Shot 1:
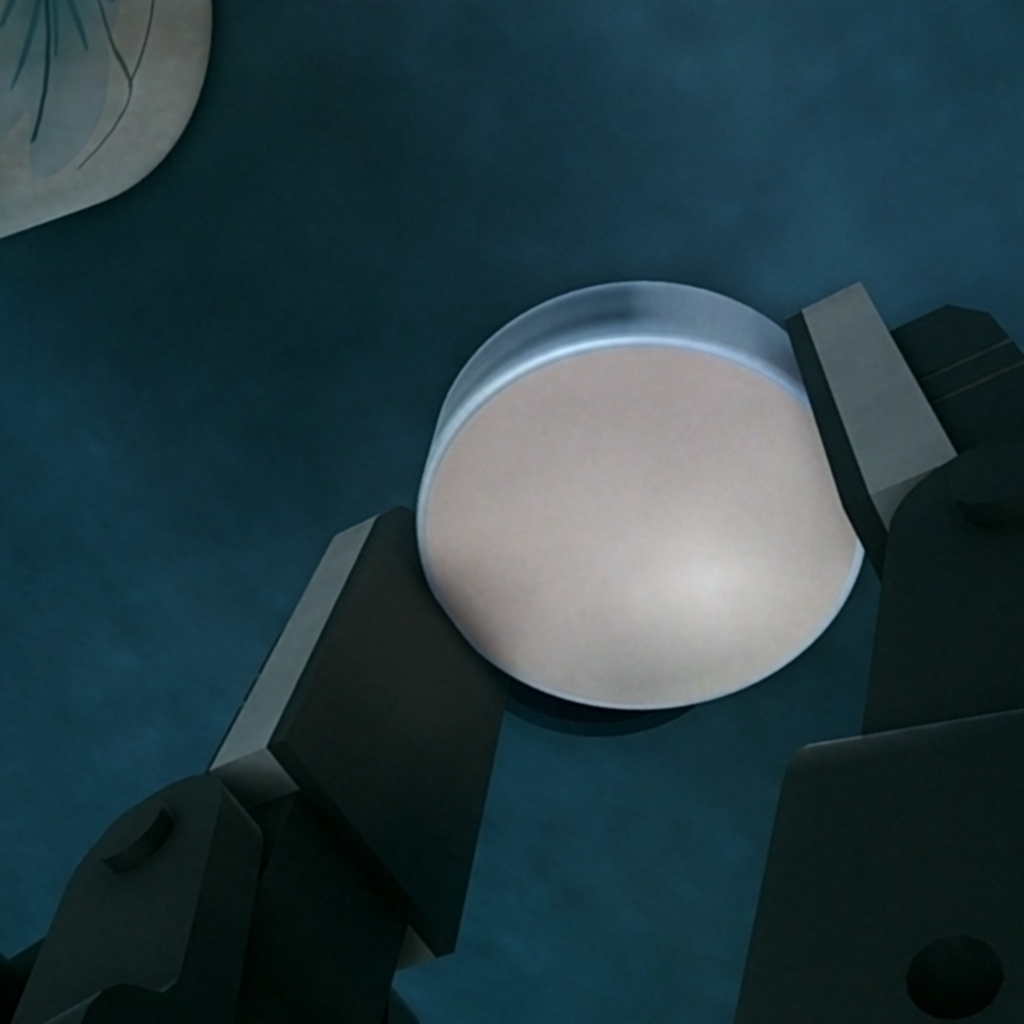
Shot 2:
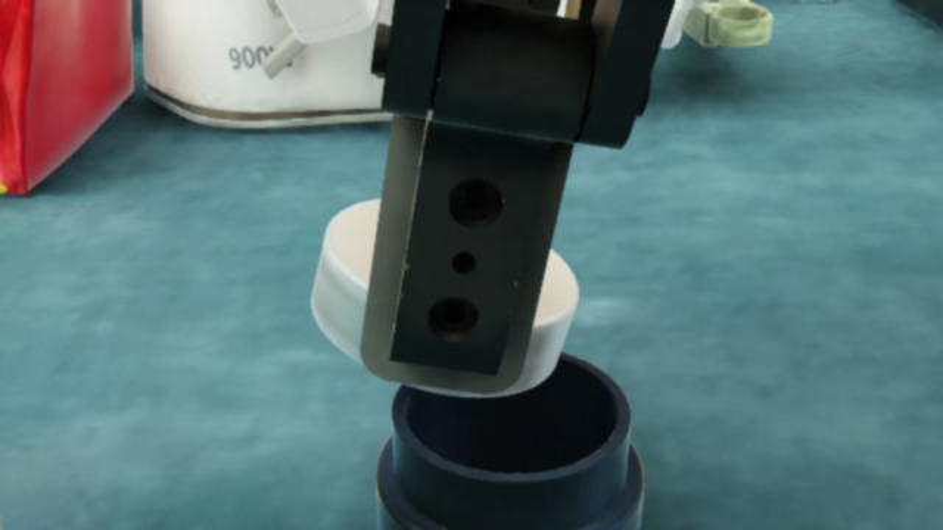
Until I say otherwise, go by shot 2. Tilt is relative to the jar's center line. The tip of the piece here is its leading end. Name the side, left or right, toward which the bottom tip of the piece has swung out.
left
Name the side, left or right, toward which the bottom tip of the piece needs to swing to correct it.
right
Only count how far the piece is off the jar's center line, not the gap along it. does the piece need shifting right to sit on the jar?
yes
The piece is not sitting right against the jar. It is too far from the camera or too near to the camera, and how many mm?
Too far from the camera, by 13 mm.
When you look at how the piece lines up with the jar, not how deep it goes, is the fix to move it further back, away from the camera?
No
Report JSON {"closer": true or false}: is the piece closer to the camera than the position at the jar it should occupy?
{"closer": false}
